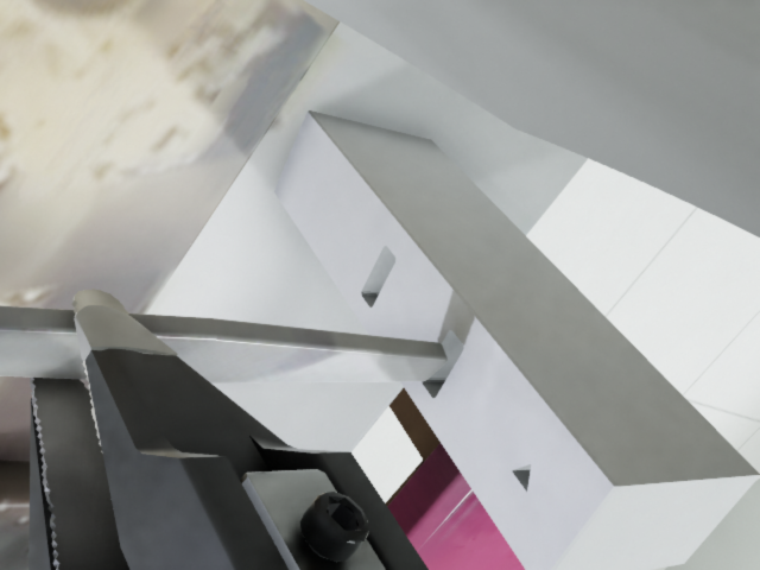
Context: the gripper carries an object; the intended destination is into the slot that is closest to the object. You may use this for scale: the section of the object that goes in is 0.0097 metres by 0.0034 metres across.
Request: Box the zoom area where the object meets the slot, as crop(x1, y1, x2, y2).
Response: crop(190, 260, 490, 560)
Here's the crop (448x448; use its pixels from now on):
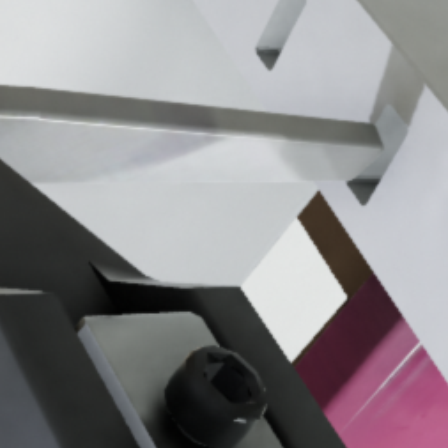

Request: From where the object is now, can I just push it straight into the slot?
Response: No. Roll the object 16° counterclockwise, as seen from its rear end. Then guide it straight in.
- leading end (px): [366, 152]
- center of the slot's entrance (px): [375, 155]
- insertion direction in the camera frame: [0.80, 0.09, 0.59]
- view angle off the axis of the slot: 50°
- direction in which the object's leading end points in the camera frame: [0.81, 0.09, 0.59]
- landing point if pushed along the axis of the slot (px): [377, 153]
